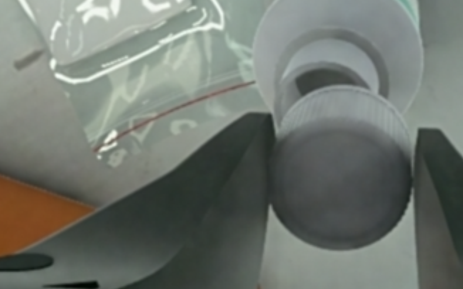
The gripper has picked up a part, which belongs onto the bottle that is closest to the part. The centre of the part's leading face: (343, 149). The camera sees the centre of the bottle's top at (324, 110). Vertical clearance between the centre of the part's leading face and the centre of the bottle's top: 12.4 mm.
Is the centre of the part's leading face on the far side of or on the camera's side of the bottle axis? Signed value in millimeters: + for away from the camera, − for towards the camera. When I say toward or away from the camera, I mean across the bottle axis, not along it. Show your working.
Leading end at (343, 149), bottle at (324, 110)
Gap along the axis ≈ 12.4 mm
Pushed straight on, it lands at (347, 127)
Its miss has a component of 11.8 px away from the camera
Scale that way ≈ 4.19 px/mm
Offset = 11.8 / 4.19 = 2.8 mm
So: 2.8

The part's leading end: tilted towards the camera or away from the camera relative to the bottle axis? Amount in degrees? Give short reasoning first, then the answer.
Leading end at (343, 149)
20 mm back along its center line: (338, 187)
If it were straight, that would be at (336, 192)
The difference has a component of 5.6 px towards the camera
At about 4.87 px/mm, that's 5.6 / 4.87 = 1.1 mm
Its back end leans asin(1.1 / 20) = 3° that way, so its leading end points away from the camera
So: Away, 3°
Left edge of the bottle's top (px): (273, 99)
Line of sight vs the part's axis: 20°
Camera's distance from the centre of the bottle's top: 17.5 cm
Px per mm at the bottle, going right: 4.5
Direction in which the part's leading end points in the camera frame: [0.04, -0.32, 0.95]
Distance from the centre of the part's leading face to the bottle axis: 6.5 mm
